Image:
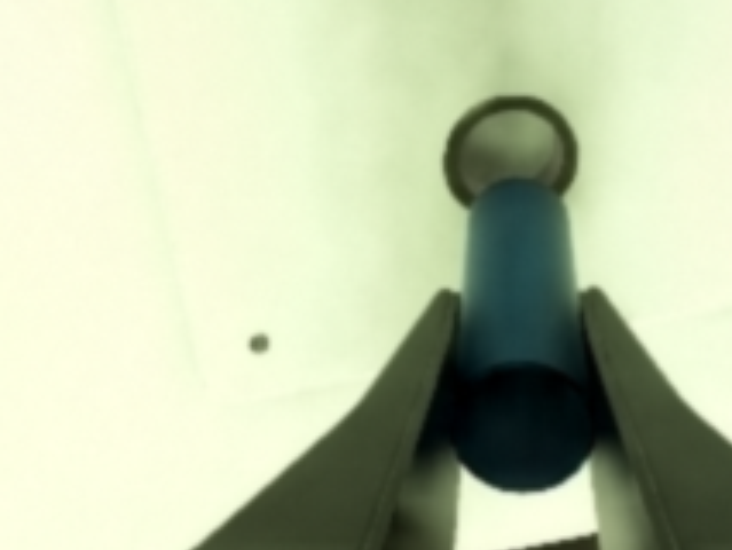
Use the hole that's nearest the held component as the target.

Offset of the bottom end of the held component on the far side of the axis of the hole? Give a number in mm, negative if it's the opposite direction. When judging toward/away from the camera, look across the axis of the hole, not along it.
7

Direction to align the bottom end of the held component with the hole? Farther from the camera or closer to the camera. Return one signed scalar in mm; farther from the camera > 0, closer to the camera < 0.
-7

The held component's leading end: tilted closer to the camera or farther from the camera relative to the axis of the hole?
farther

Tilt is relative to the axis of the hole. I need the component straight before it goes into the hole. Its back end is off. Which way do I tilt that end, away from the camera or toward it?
Away from the camera.
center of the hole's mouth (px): x=511, y=160
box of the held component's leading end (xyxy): [467, 176, 570, 272]
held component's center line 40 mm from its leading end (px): x=520, y=380
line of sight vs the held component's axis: 25.9 deg
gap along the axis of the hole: 6 mm
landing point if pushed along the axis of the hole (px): x=512, y=205
